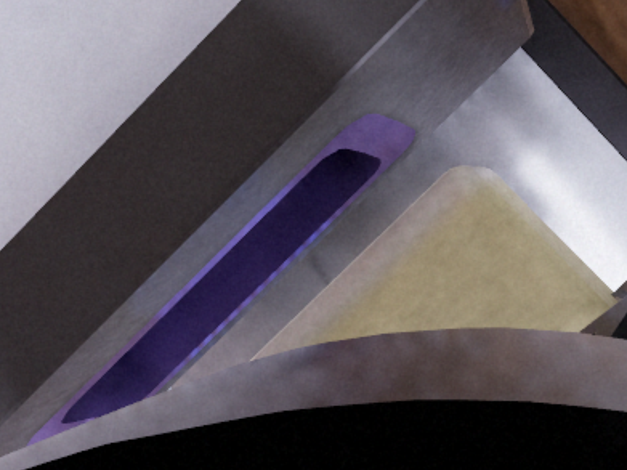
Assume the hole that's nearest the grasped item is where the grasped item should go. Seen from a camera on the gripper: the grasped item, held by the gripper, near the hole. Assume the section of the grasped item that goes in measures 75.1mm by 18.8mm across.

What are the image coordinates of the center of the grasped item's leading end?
(337, 283)

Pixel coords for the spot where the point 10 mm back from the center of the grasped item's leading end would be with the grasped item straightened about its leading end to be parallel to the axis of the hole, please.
(368, 321)

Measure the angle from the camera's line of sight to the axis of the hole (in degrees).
67.4°

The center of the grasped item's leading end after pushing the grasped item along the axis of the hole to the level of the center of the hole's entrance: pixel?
(297, 237)

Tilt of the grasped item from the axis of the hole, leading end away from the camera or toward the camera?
Toward

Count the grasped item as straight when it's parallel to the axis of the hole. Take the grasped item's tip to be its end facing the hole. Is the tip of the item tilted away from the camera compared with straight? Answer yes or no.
no

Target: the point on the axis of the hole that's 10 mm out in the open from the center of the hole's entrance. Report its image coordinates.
(255, 326)

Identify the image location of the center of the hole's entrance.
(225, 289)

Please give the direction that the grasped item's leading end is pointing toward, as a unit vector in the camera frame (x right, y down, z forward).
[-0.65, -0.72, 0.25]

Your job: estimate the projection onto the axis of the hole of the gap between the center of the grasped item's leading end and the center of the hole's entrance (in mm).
13.0 mm
